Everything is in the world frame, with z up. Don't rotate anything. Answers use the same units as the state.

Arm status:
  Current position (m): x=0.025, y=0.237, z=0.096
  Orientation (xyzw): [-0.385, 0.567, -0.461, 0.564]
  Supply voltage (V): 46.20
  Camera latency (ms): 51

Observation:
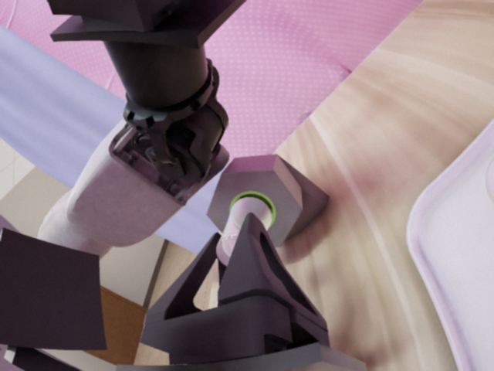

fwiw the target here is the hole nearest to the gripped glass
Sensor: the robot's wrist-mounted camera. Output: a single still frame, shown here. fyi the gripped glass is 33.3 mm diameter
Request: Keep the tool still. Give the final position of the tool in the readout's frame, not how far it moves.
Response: x=0.025, y=0.237, z=0.096
